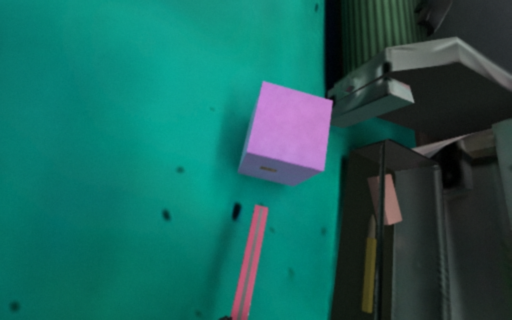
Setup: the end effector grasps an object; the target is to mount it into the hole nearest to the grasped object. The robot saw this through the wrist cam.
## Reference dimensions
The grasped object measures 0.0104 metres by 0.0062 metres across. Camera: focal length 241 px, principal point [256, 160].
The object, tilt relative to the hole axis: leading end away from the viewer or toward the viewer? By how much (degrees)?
13 degrees away
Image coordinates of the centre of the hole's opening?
[268, 169]
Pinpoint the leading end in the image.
[261, 207]
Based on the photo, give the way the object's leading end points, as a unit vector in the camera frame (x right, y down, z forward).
[0.20, -0.84, 0.51]
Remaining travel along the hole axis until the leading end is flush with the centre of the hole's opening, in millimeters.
30.0 mm
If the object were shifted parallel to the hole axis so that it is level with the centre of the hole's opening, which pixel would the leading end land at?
[269, 169]
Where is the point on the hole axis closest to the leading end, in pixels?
[260, 207]
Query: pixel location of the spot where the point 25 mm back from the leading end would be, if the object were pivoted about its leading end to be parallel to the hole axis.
[254, 241]
